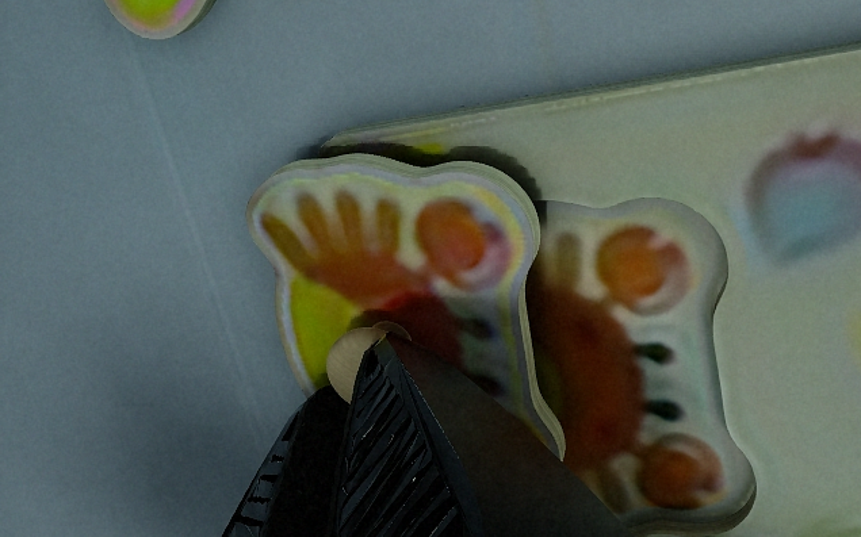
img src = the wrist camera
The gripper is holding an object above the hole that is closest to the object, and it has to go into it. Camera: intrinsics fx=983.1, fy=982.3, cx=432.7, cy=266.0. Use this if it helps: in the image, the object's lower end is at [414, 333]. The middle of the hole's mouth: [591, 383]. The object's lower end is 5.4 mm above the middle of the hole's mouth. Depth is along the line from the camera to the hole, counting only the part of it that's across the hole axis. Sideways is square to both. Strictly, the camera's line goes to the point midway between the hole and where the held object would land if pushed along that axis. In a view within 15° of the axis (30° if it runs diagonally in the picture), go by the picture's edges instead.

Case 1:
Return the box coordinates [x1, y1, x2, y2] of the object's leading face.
[260, 153, 565, 483]
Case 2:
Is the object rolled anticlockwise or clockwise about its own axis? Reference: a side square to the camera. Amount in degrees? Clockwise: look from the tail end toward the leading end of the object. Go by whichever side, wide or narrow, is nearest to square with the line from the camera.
Anticlockwise, 35 degrees
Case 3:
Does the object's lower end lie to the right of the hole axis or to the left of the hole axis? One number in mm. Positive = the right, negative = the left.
-28
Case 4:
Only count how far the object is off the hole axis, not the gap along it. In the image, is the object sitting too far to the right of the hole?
No
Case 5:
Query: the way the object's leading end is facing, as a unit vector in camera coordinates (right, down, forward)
[0.32, -0.48, 0.82]
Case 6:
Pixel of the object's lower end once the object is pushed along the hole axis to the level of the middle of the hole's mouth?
[424, 317]
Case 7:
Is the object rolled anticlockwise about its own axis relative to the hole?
No
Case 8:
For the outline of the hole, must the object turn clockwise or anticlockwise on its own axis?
Anticlockwise
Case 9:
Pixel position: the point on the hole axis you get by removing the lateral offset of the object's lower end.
[586, 401]
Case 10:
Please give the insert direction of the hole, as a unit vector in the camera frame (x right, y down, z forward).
[0.29, -0.39, 0.87]
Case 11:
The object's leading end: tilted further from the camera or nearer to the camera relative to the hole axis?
Nearer
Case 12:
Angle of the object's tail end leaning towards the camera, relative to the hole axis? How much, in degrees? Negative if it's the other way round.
-6
